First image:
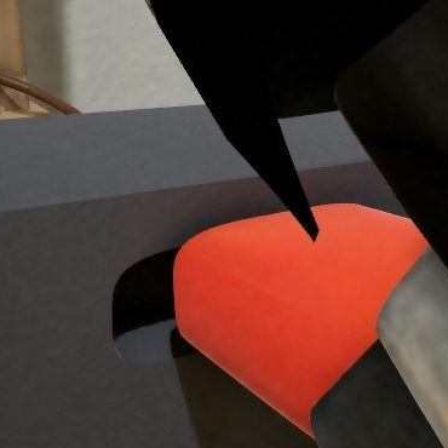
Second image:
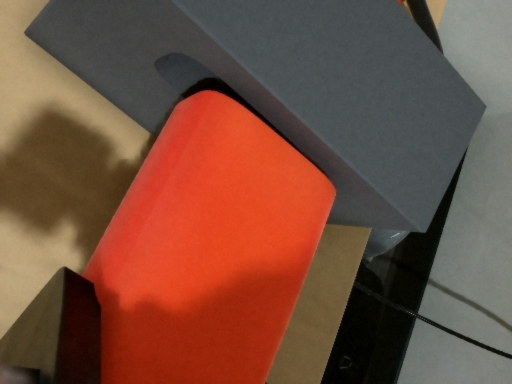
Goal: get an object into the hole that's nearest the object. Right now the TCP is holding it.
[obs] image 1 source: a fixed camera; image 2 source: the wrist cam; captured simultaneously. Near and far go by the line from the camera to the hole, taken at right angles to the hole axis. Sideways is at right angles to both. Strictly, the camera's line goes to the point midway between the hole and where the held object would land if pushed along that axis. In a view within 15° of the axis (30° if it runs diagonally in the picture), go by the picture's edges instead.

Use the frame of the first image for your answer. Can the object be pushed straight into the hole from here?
Not yet. Swing the object's back end 9.1 degrees toward the bottom of the picture and 8.8 degrees further from the camera, pivoting on its leading end. Move the object 8.9 mm toward the bottom of the picture and 0.8 mm nearer to the camera. Then guide it straight in.
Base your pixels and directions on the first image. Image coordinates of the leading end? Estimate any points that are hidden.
(281, 270)
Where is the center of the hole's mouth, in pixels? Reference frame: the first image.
(229, 293)
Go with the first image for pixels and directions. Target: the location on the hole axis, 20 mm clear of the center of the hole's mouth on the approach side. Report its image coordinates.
(291, 356)
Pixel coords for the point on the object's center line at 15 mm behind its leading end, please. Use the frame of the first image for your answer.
(335, 295)
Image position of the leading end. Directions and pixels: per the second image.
(258, 151)
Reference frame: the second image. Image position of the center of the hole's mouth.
(234, 117)
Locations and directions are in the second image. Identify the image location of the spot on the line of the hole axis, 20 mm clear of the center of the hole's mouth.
(188, 189)
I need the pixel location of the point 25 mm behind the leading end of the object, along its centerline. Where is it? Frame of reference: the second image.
(214, 246)
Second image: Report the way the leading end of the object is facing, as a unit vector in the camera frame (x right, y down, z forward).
[0.36, -0.81, 0.46]
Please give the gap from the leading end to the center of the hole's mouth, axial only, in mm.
4.6 mm
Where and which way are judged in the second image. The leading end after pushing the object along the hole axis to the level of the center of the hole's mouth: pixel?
(268, 134)
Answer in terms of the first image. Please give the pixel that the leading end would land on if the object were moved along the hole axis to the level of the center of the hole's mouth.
(267, 258)
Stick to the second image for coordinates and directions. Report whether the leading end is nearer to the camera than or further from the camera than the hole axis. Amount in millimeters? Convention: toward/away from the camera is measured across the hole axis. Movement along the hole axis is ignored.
Nearer, 2.2 mm
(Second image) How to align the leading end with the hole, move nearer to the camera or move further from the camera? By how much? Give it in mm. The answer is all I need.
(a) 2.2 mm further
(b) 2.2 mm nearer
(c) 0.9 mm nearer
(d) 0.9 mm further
a
